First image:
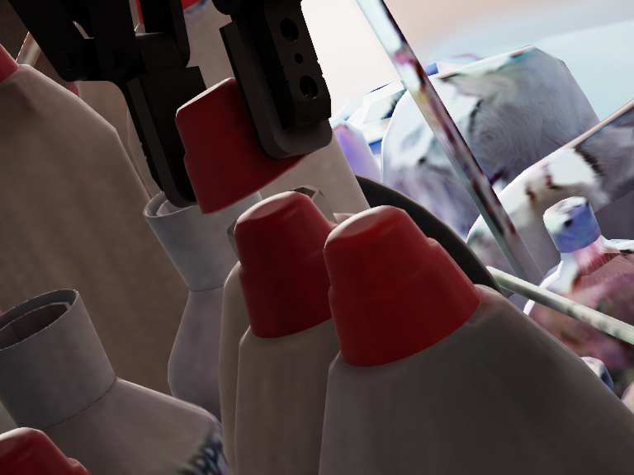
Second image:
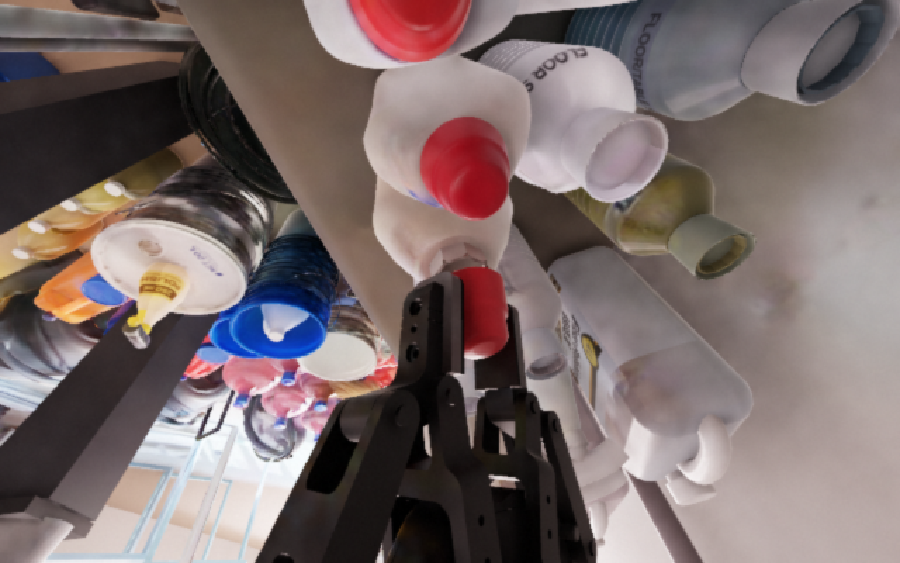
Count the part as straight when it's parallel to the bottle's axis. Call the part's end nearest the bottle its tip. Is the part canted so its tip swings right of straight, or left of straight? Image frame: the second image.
Left
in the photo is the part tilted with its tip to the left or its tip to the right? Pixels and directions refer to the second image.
left
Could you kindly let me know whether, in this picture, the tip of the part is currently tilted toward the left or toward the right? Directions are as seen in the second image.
The tip is tilted toward the left.
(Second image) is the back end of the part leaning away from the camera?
yes
